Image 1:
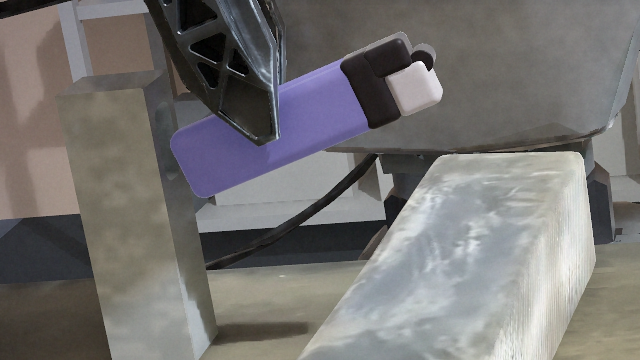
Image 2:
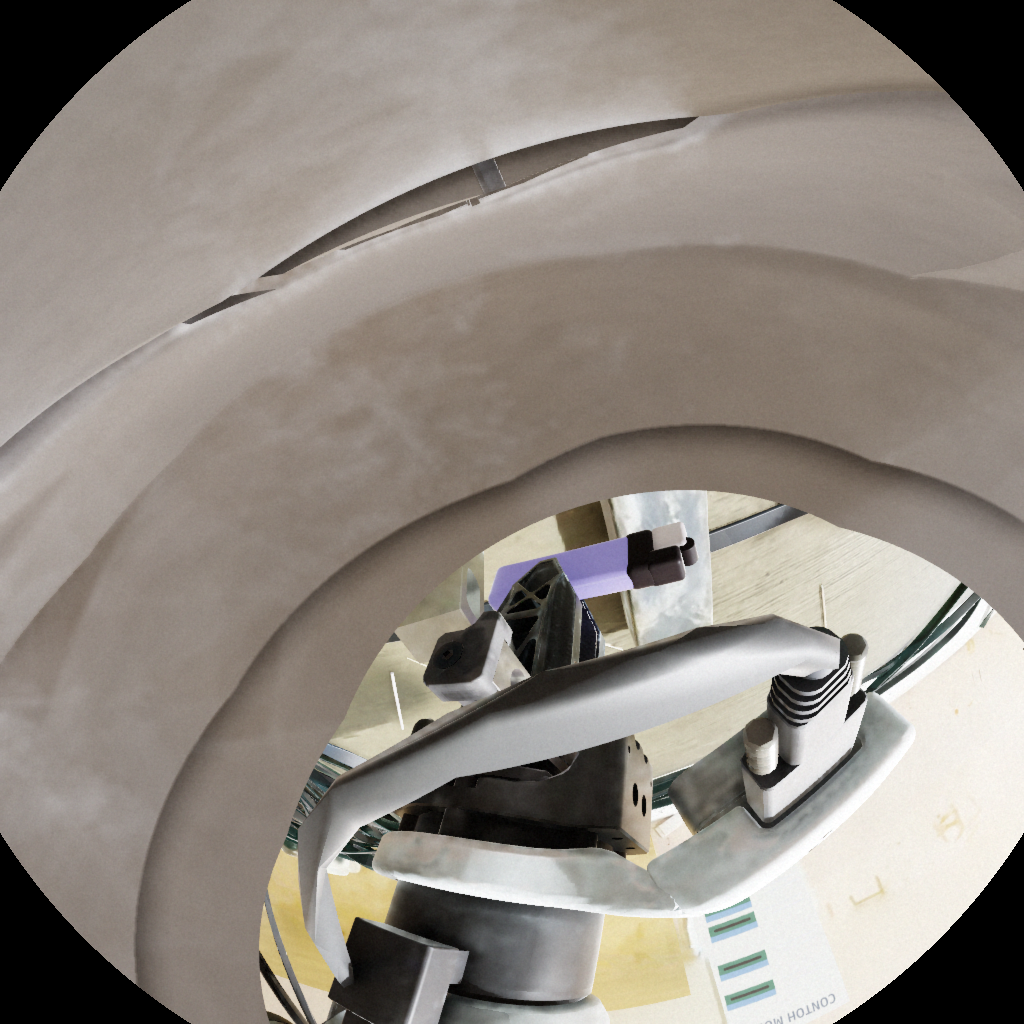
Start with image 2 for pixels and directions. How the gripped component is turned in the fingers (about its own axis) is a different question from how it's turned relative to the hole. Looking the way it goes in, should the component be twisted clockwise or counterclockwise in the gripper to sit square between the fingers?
It should be twisted clockwise in the gripper.
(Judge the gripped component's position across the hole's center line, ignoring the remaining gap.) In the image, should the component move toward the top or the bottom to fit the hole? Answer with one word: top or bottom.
top
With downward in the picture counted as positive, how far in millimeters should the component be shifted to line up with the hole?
-1.8 mm
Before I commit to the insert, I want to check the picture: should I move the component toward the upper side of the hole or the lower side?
Move it toward the upper side in the picture.
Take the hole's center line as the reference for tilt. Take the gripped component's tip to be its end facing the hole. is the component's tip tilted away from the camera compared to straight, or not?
yes
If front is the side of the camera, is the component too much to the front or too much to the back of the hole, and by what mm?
Too much to the back, 9.8 mm.
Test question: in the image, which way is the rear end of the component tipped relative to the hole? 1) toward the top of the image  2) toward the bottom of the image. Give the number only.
2
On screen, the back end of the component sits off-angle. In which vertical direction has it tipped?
Down
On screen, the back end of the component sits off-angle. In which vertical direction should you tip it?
Up
